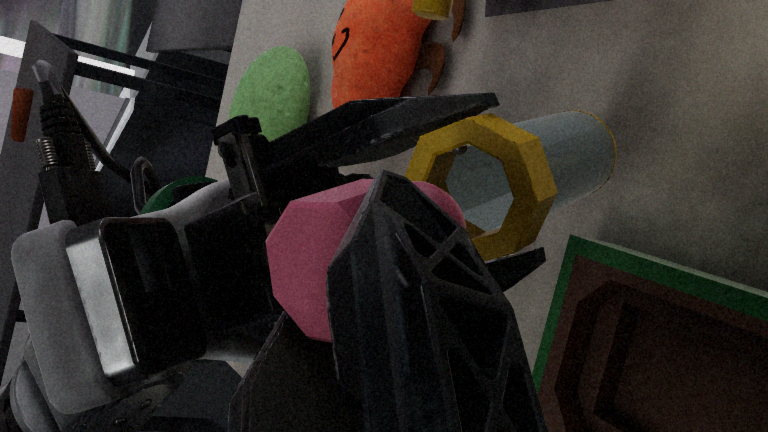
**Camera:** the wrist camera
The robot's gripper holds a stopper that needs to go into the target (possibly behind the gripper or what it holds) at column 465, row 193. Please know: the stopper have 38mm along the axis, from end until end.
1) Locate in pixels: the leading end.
(430, 226)
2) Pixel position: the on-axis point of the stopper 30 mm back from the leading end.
(345, 263)
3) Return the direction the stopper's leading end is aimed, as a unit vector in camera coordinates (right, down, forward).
[0.59, -0.22, 0.78]
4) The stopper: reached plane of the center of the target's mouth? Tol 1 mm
no
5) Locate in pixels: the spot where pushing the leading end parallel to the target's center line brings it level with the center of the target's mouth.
(479, 206)
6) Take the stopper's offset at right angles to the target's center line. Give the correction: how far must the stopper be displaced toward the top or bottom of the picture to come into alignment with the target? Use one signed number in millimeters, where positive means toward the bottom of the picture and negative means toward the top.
-4.0 mm
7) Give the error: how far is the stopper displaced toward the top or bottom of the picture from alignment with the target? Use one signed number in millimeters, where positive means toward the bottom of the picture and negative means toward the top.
+4.0 mm
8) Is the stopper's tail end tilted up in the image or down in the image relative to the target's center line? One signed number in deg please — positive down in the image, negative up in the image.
+1
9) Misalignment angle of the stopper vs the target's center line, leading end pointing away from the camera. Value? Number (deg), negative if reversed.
-5
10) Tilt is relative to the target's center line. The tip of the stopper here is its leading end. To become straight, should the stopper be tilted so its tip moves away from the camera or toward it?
It should be tilted so its tip moves away from the camera.
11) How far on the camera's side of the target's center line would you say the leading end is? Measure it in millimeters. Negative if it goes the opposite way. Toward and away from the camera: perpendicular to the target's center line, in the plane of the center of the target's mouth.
+2.2
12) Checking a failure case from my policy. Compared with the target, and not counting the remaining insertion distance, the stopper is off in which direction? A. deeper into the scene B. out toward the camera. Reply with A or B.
B
